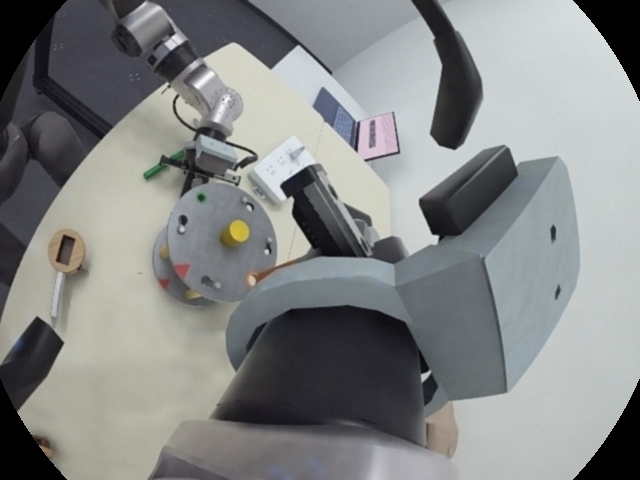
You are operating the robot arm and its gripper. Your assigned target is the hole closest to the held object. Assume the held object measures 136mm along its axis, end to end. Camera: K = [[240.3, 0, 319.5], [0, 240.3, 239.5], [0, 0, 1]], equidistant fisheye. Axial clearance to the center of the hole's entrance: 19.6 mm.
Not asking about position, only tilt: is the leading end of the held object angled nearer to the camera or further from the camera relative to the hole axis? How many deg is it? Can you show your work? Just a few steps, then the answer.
If it were straight, the held object would be seen about 33° from end-on
It's seen about 34° from end-on
Its rear end leans 34 - 33 = 1° further from the camera, so its leading end points nearer to the camera
=> 1° nearer
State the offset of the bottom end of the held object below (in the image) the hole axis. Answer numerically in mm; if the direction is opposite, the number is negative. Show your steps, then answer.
Leading end at (259, 278), hole at (253, 280)
Gap along the axis ≈ 19.6 mm
Pushed straight in, it lands at (250, 281)
Its miss has a component of 0.4 px toward the bottom of the picture
Scale that way ≈ 0.92 px/mm
Offset = 0.4 / 0.92 = 0.4 mm
=> 0.4
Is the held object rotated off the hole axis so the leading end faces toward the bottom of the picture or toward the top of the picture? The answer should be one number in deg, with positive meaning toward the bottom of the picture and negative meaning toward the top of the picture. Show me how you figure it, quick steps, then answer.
Leading end at (259, 278)
50 mm back along its center line: (290, 268)
If it were straight, that would be at (290, 269)
The difference has a component of 1.4 px toward the top of the picture
At about 1.16 px/mm, that's 1.4 / 1.16 = 1.2 mm
Its rear end leans asin(1.2 / 50) = 1° that way, so its leading end points toward the bottom of the picture
=> 1
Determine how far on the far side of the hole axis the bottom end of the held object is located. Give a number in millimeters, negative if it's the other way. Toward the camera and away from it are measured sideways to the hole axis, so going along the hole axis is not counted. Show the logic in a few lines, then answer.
Leading end at (259, 278), hole at (253, 280)
Gap along the axis ≈ 19.6 mm
Pushed straight in, it lands at (250, 281)
Its miss has a component of 3.4 px nearer to the camera
Scale that way ≈ 0.77 px/mm
Offset = 3.4 / 0.77 = 4.4 mm
=> -4.4
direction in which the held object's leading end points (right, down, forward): [-0.71, 0.30, 0.64]
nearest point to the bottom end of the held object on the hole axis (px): (263, 277)
